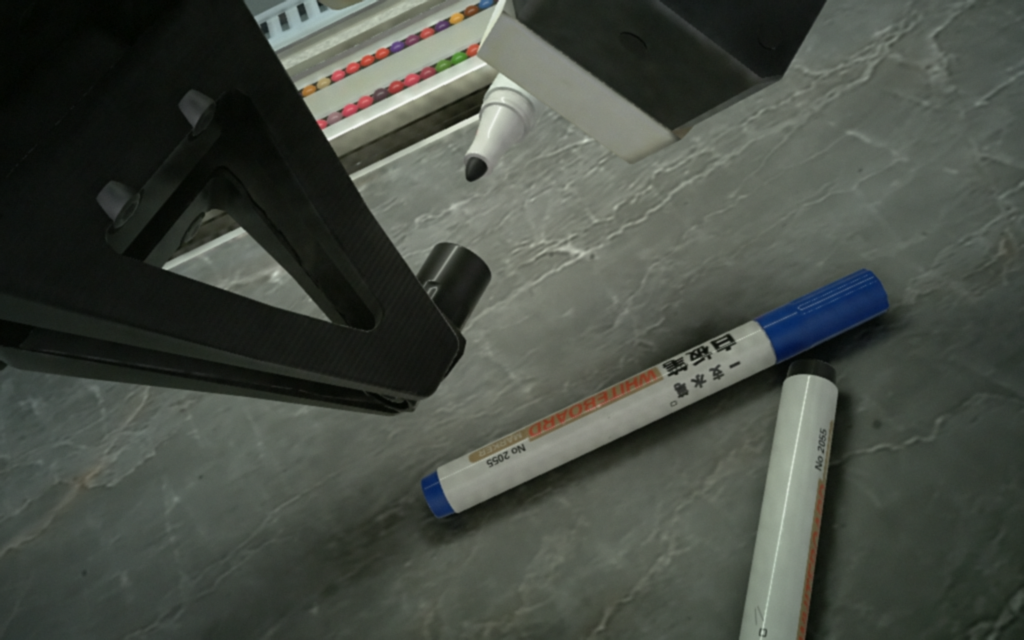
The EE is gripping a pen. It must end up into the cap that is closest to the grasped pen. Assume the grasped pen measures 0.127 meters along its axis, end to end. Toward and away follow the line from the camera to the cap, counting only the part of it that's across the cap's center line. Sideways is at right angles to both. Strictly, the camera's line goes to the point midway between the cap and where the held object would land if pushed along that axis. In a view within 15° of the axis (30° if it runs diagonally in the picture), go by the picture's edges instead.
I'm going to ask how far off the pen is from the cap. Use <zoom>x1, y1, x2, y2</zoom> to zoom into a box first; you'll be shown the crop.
<zoom>310, 40, 570, 300</zoom>
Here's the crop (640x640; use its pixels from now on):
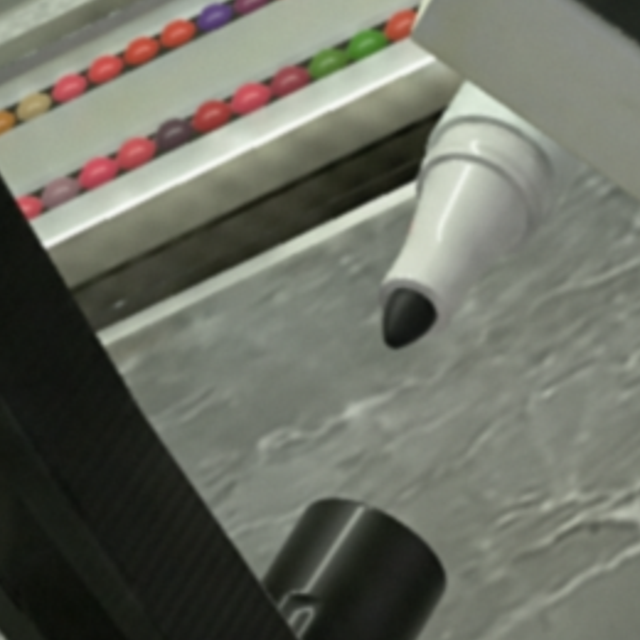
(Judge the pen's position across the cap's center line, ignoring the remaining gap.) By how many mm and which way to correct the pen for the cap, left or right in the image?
8.2 mm right
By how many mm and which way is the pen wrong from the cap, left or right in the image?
8.2 mm left
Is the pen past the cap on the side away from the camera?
No
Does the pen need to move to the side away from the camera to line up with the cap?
Yes
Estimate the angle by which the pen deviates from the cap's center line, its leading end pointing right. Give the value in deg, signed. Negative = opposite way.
+1
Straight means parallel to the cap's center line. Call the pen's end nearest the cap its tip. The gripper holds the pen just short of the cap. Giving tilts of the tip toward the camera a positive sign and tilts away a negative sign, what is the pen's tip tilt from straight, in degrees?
+6°
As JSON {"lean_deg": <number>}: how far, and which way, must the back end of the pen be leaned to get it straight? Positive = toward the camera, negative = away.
{"lean_deg": 6}
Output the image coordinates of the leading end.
(390, 345)
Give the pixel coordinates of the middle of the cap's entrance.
(374, 551)
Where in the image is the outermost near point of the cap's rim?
(394, 522)
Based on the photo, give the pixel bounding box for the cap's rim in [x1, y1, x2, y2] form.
[311, 504, 438, 597]
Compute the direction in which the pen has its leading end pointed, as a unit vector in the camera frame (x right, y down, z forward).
[-0.37, 0.75, -0.54]
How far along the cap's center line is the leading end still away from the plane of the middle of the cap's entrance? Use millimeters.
14.8 mm
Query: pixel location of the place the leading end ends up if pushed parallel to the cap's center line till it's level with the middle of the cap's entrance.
(311, 470)
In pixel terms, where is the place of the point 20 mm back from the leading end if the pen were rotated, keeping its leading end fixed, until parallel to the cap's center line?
(488, 190)
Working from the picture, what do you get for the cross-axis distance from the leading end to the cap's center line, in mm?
10.3
